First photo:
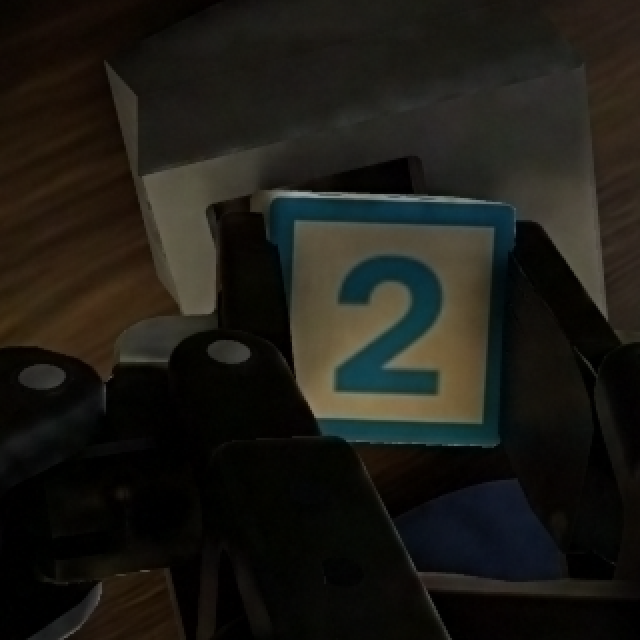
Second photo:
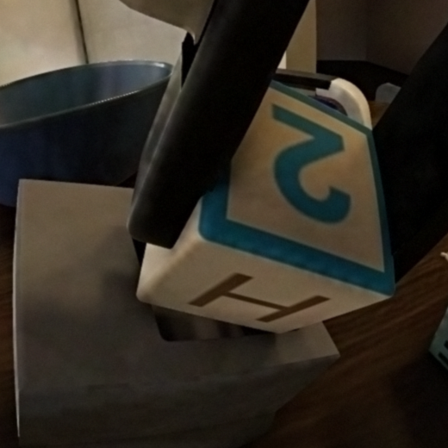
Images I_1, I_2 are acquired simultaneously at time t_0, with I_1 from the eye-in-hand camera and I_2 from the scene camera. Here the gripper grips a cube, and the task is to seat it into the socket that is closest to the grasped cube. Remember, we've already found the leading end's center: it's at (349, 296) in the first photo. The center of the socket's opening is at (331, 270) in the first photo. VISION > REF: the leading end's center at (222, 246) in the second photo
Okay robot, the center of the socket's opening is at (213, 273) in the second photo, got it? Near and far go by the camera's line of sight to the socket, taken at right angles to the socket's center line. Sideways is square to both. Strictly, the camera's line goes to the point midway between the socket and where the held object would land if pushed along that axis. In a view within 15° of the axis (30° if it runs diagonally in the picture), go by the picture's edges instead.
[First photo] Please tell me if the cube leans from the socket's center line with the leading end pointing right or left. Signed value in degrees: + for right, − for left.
-7

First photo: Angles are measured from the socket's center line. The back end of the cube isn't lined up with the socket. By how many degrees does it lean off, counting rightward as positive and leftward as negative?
+7°

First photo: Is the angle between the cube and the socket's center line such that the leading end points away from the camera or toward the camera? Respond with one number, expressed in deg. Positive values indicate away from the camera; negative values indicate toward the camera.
25

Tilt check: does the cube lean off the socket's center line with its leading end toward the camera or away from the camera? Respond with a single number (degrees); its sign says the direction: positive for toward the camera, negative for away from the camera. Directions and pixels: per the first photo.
-25

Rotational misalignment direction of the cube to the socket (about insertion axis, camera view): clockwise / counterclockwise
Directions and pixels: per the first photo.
clockwise

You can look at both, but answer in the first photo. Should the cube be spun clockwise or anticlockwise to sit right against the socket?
anticlockwise
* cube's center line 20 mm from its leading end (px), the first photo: (373, 313)
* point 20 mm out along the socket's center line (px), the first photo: (350, 344)
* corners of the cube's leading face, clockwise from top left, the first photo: (250, 189), (458, 196), (446, 401), (241, 394)
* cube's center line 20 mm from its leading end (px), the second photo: (274, 200)
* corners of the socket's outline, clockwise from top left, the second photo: (126, 218), (244, 228), (301, 329), (162, 342)
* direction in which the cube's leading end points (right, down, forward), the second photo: [-0.25, 0.36, 0.90]
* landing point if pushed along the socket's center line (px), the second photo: (206, 273)
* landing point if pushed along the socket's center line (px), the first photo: (341, 267)

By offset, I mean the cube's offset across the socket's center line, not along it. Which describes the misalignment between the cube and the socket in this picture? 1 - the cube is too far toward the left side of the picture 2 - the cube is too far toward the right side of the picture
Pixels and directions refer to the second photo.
1

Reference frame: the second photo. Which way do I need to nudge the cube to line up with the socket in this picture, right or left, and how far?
Right, 1.1 mm
